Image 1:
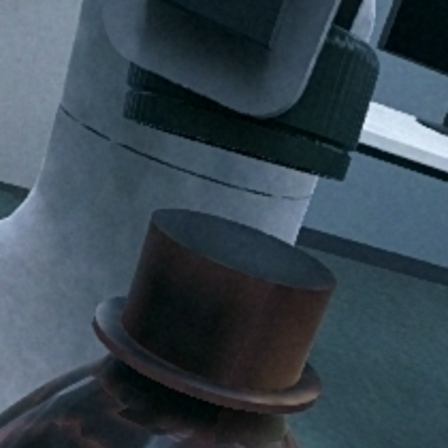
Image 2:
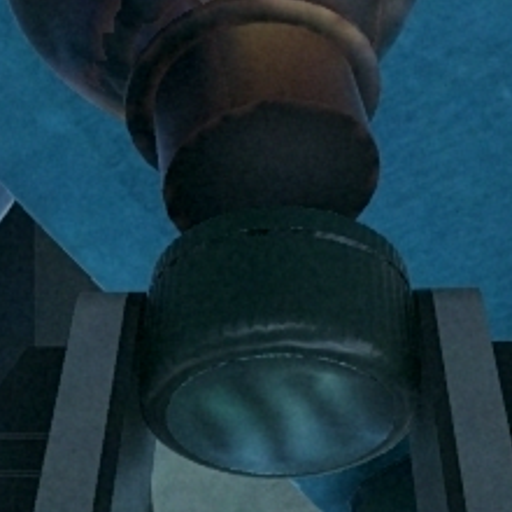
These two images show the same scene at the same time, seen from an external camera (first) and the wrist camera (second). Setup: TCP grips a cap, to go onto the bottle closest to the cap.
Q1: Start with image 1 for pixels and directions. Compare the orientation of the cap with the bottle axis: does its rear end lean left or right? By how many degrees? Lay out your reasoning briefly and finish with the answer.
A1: Leading end at (233, 150)
10 mm back along its center line: (254, 66)
If it were straight, that would be at (261, 68)
The difference has a component of 6.7 px left
At about 8.34 px/mm, that's 6.7 / 8.34 = 0.8 mm
Its rear end leans asin(0.8 / 10) = 5° that way, so its leading end points right
Answer: Left, 5°
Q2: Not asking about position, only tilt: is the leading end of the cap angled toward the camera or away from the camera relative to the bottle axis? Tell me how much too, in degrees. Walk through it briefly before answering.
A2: If it were straight, the cap would be seen about 81° from end-on
It's seen about 91° from end-on
Its rear end leans 91 - 81 = 10° away from the camera, so its leading end points toward the camera
Answer: Toward, 10°
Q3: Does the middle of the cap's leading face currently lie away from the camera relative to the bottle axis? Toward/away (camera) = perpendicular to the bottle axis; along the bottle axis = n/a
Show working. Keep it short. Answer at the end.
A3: Image 1: leading end at (233, 150), bottle at (245, 247)
Image 2: leading end at (280, 286), bottle at (273, 183)
Let g be the gap along the axis, d the offset away from image 1's camera, and s the offset to the right in image 1
s ≈ -5.3 mm
In image 1 it looks 10.4 mm out along the axis: 0.97 g + 0.23 d = 10.4
In image 2 it looks -1.7 mm across the axis (right is positive): -1.0 d + 0.03 s = -1.7
Solving: g = 10.4 mm, d = 1.5 mm
Answer: Yes
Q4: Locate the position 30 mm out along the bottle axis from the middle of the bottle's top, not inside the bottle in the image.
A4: (332, 1)
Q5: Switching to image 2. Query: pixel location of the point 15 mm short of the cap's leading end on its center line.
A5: (281, 411)
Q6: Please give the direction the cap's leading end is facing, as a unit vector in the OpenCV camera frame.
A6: [-0.01, -0.67, 0.74]
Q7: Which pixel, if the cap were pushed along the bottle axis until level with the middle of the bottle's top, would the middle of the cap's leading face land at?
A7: (265, 217)
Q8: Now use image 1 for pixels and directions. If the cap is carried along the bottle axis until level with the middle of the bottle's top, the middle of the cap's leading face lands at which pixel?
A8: (207, 229)
